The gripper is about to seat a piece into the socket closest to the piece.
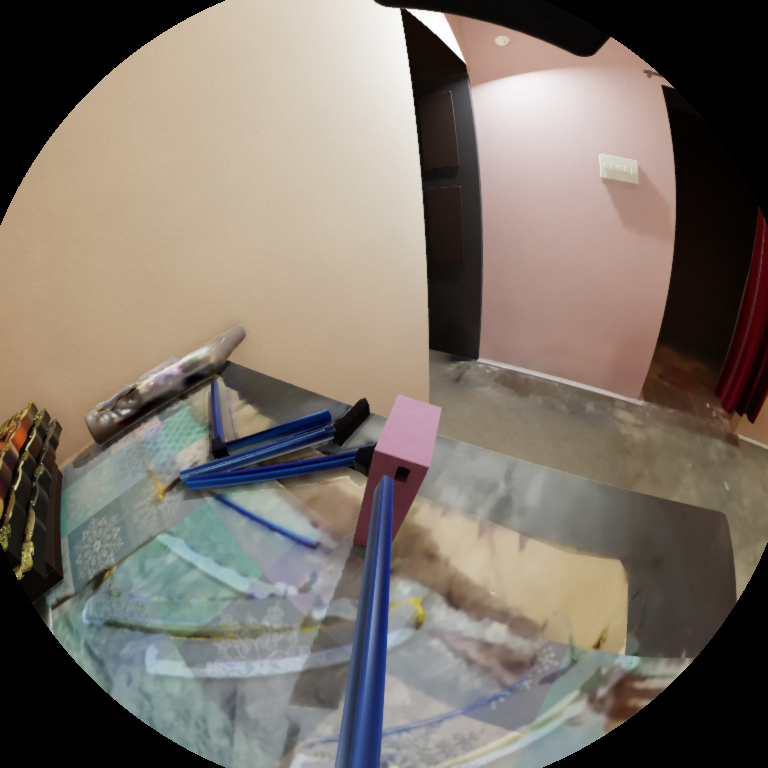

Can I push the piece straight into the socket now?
Not yet. Tilt the piece's rear end 9 deg left and 21 deg to the far side, pivoting on its leading end. Twist it 12 deg counterclockwise, as seen from its rear end. Shift the piece 5.8 mm right and 8.7 mm to the far side. Then guide it straight in.
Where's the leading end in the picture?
(384, 484)
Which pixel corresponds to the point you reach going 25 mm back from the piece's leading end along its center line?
(380, 527)
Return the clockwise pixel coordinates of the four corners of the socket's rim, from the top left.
(398, 465), (411, 469), (405, 483), (393, 479)
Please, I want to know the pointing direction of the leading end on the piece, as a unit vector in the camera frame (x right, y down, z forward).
[0.05, -0.22, 0.97]
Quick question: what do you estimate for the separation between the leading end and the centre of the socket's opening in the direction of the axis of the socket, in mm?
14.7
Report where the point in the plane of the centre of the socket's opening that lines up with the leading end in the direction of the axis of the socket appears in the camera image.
(393, 458)
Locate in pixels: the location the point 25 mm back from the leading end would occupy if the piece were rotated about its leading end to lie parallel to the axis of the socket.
(363, 540)
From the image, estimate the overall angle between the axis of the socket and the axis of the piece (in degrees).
23
